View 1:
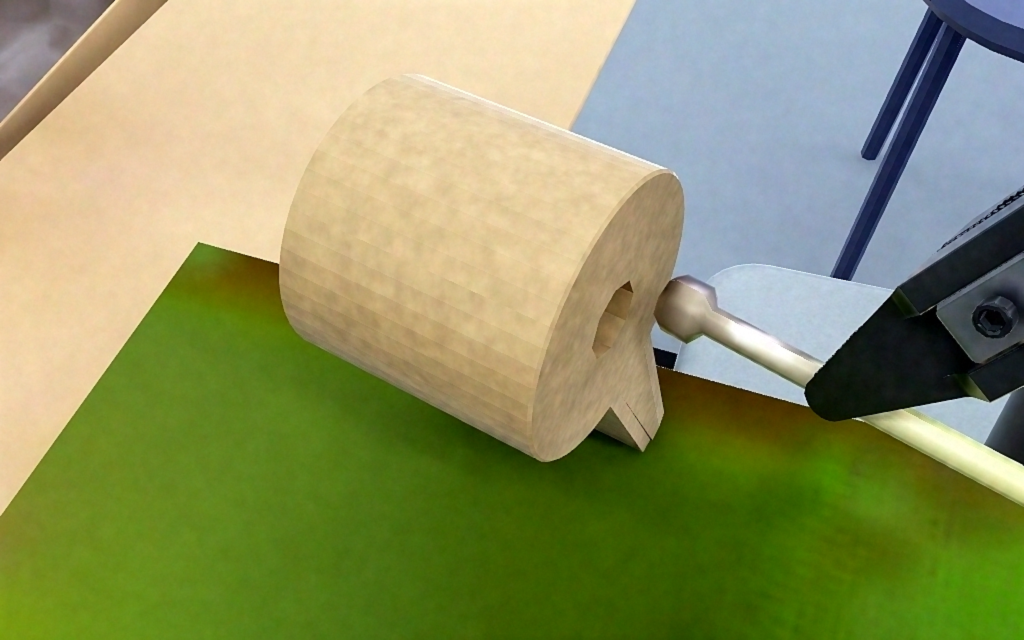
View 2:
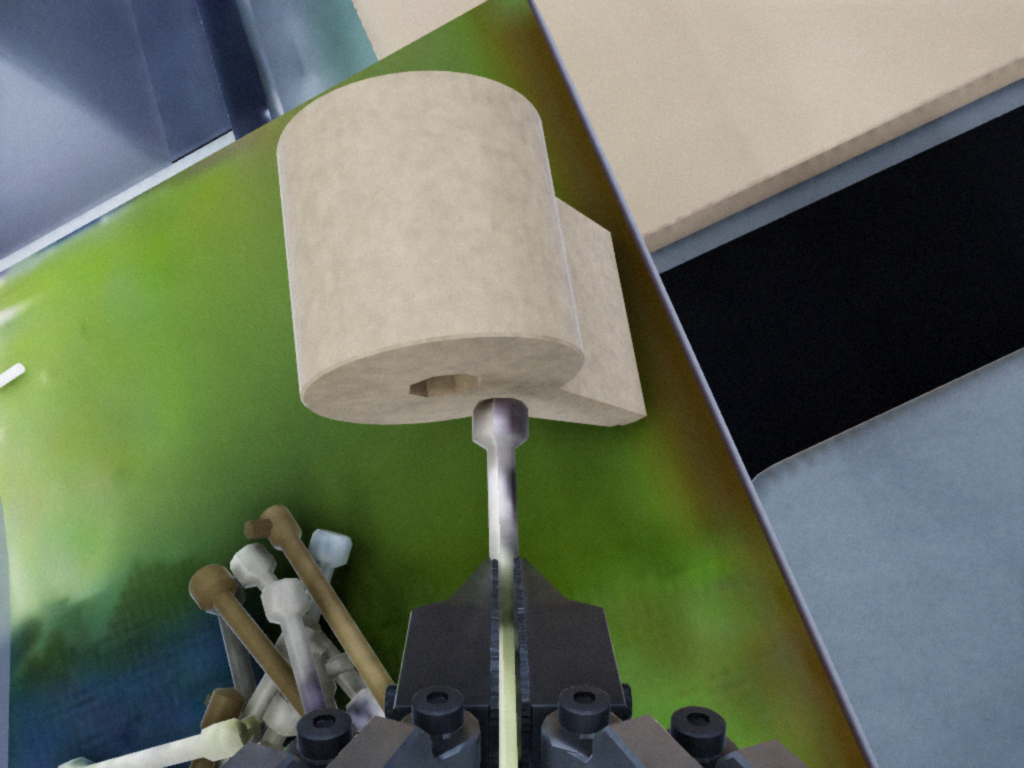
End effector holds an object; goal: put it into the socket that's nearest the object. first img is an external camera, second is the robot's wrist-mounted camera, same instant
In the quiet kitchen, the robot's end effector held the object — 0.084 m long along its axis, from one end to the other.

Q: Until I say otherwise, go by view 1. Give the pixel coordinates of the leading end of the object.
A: [667, 298]
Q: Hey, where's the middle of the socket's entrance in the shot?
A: [613, 320]
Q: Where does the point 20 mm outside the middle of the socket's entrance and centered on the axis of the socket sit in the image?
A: [716, 366]
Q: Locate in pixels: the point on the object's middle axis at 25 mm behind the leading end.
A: [791, 363]
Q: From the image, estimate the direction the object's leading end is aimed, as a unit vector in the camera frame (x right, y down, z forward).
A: [-0.77, -0.45, 0.44]
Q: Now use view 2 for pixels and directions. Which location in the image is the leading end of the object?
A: [499, 403]
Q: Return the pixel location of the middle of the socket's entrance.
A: [445, 385]
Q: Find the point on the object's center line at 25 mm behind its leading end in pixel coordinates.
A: [503, 533]
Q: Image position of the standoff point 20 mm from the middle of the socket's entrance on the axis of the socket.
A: [459, 485]
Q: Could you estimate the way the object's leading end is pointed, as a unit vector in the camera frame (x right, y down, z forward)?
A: [-0.03, -0.96, 0.27]
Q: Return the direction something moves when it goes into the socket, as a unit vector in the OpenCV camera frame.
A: [-0.15, -0.95, 0.27]
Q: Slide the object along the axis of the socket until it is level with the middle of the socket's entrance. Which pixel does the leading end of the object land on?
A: [495, 375]
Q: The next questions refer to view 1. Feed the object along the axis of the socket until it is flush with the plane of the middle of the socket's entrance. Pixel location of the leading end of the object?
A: [639, 286]
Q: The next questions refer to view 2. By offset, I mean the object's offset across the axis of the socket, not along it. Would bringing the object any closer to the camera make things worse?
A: Yes
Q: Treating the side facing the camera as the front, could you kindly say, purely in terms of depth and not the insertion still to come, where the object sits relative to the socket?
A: In front of it
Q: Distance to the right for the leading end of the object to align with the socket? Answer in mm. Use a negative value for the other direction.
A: -9.9
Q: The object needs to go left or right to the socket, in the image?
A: Left
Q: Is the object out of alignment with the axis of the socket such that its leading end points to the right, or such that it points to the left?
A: Right
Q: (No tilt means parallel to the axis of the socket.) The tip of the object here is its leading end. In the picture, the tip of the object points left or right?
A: right
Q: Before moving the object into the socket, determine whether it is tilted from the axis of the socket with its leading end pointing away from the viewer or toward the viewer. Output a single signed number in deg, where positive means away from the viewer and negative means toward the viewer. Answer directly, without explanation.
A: 0
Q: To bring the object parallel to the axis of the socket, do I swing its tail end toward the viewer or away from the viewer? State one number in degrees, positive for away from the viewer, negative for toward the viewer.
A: 0
